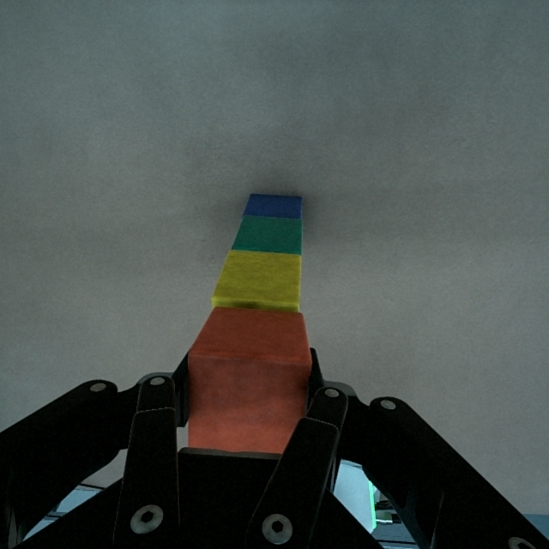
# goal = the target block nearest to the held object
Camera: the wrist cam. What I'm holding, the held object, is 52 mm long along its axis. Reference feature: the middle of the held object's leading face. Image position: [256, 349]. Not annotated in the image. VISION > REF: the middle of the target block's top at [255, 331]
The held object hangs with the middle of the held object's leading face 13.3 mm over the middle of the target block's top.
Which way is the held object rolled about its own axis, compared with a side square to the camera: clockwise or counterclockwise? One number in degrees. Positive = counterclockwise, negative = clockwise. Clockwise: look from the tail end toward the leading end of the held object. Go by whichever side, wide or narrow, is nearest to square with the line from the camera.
5
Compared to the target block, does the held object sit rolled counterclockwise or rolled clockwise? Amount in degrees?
clockwise, 2°
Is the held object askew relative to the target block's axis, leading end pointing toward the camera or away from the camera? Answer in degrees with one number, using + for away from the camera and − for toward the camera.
24
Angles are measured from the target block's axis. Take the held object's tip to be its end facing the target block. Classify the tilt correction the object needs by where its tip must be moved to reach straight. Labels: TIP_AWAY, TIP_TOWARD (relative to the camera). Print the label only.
TIP_TOWARD
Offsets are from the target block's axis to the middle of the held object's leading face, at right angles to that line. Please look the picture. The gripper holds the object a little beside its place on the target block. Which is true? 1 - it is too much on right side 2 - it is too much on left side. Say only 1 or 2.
1
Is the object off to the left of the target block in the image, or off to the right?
It's off to the right.
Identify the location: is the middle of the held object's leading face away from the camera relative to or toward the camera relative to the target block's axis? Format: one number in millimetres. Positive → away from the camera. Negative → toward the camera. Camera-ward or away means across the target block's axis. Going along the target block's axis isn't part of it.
0.0
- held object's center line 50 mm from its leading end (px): [247, 407]
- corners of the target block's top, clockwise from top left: [210, 298], [298, 305], [294, 359], [218, 352]
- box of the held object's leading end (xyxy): [212, 305, 303, 391]
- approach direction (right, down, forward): [0.09, -0.61, 0.79]
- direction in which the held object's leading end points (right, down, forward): [0.02, -0.25, 0.97]
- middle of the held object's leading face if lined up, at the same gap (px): [251, 348]
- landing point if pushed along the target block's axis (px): [259, 332]
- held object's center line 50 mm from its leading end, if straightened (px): [240, 438]
